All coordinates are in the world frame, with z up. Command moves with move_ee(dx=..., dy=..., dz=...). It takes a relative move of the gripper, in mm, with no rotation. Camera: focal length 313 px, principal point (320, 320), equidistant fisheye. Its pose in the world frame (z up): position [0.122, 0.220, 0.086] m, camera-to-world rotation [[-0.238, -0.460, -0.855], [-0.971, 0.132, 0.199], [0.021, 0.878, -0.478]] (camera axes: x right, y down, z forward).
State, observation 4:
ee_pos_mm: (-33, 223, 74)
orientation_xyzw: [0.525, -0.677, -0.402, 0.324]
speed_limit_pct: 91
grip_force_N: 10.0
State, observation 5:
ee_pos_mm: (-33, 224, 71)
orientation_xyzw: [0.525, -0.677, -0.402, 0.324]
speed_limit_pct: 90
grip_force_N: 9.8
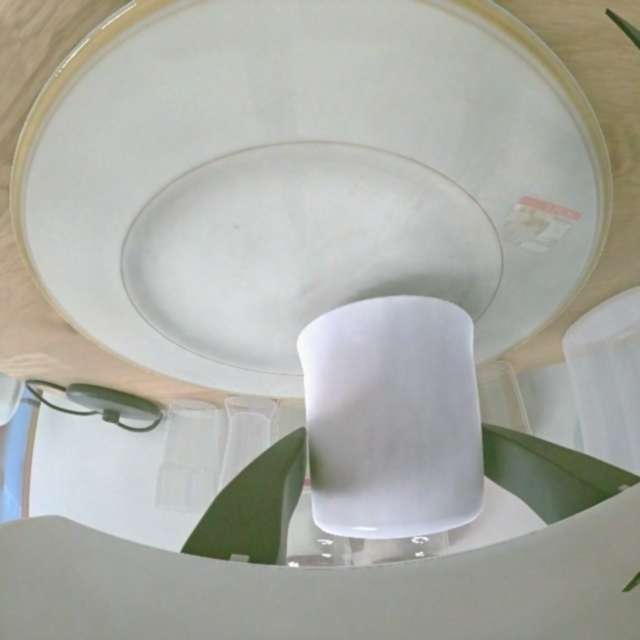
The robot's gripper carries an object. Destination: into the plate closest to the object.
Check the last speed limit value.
90%
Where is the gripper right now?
(-33, 224, 71)
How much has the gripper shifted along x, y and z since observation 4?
(0, 1, -3)
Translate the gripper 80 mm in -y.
move_ee(dx=0, dy=-80, dz=0)
